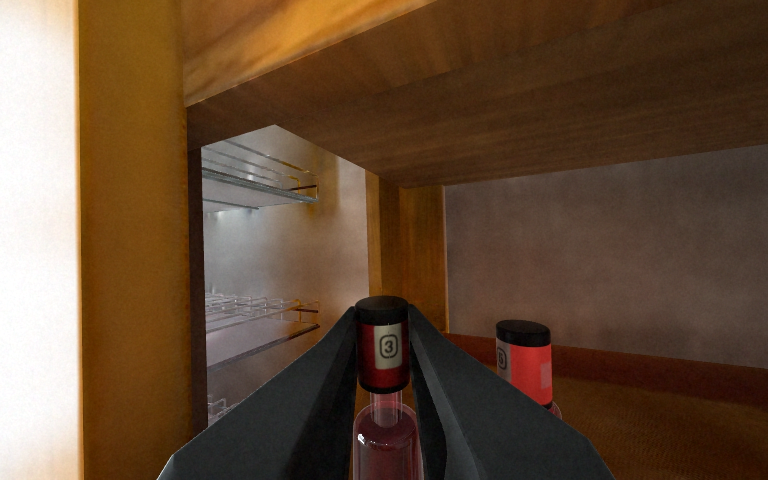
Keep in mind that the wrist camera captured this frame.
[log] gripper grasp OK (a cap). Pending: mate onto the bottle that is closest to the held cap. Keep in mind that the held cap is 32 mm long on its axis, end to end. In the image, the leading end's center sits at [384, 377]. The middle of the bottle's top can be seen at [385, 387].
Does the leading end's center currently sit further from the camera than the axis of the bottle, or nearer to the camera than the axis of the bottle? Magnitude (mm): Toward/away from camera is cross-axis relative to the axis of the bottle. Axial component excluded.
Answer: further, 0.2 mm

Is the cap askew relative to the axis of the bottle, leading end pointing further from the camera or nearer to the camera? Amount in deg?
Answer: further, 5°

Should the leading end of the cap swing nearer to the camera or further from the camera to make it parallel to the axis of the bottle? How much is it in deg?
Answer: nearer, 5°

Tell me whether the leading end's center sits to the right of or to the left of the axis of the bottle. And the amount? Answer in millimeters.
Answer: left, 0.6 mm
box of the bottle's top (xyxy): [370, 379, 401, 396]
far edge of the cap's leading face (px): [383, 363]
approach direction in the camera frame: [0.03, 1.00, -0.02]
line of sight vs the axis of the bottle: 62°
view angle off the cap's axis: 59°
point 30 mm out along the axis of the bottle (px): [384, 314]
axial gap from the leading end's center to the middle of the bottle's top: 3.9 mm
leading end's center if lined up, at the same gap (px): [385, 377]
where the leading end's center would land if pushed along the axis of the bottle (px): [384, 386]
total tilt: 5°
